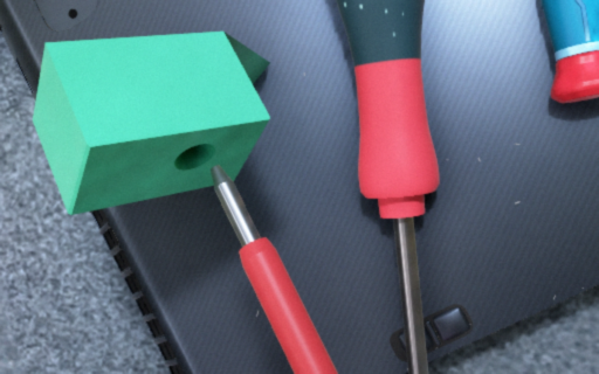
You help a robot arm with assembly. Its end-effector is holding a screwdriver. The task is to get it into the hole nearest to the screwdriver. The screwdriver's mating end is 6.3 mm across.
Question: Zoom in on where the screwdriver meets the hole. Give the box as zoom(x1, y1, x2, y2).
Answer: zoom(90, 80, 320, 310)
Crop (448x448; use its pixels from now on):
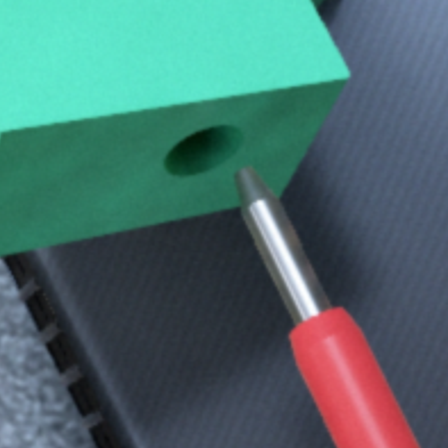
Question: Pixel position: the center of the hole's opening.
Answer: [204, 151]
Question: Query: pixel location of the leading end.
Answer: [242, 171]
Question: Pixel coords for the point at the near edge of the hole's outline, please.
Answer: [194, 132]
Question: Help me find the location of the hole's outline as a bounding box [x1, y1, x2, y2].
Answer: [163, 125, 243, 176]
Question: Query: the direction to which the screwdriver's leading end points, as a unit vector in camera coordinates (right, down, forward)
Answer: [-0.45, -0.85, 0.28]
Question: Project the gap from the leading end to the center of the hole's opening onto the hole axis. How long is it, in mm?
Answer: 5 mm
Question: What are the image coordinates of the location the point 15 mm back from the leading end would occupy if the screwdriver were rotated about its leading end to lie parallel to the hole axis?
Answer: [307, 304]
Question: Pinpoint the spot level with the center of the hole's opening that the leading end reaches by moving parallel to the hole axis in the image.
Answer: [223, 133]
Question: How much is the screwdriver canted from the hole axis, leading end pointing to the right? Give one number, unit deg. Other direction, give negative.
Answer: -0.1
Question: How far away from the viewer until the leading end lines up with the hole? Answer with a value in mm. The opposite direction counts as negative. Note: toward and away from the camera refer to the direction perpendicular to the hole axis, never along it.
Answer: 2
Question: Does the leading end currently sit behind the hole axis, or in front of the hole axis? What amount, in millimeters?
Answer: 2 mm in front
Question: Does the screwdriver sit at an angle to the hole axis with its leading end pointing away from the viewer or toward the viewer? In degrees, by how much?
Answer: 5.2° toward
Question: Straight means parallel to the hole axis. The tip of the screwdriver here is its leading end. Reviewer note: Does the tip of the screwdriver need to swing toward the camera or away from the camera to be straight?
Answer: The tip needs to swing 5.2° away from the camera.
